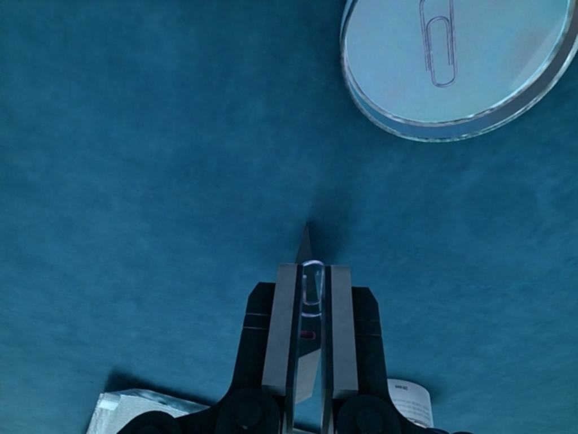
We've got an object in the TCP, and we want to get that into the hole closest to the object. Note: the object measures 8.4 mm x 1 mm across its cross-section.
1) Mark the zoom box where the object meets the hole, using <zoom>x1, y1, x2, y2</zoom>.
<zoom>260, 260, 360, 360</zoom>
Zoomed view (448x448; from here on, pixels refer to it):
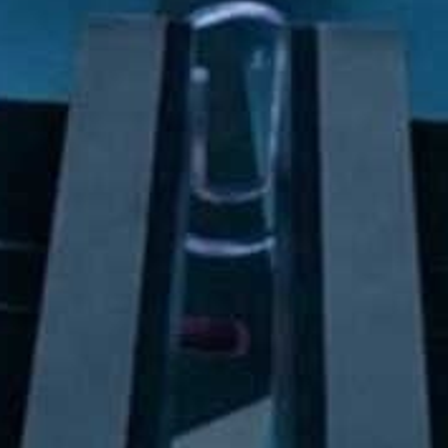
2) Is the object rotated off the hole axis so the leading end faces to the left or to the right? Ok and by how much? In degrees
3 degrees right
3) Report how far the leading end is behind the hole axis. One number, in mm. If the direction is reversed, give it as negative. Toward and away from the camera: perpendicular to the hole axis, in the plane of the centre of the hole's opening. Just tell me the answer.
1
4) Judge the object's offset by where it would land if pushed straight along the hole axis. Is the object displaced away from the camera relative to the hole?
Yes
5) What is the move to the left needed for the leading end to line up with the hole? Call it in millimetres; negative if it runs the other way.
3
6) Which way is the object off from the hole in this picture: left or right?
right
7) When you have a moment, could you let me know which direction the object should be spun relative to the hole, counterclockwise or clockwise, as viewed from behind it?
Clockwise
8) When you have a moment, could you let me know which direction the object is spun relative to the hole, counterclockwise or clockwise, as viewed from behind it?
Counterclockwise
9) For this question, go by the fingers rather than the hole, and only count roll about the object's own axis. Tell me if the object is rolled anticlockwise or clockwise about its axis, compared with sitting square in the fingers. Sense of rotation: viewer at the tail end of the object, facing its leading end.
anticlockwise
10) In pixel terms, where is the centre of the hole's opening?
(173, 333)
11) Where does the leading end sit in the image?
(230, 251)
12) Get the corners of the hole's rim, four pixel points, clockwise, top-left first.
(109, 312), (240, 324), (239, 354), (106, 342)
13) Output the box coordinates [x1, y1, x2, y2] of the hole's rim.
[106, 312, 240, 354]
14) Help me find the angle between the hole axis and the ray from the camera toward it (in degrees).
28
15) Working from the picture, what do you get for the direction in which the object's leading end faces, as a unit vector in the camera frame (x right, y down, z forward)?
[0.01, 0.68, 0.73]
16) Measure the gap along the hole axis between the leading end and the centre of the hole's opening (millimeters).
11
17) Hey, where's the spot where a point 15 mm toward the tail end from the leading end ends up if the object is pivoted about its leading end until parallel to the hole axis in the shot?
(248, 133)
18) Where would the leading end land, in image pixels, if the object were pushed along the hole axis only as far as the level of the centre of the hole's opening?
(218, 328)
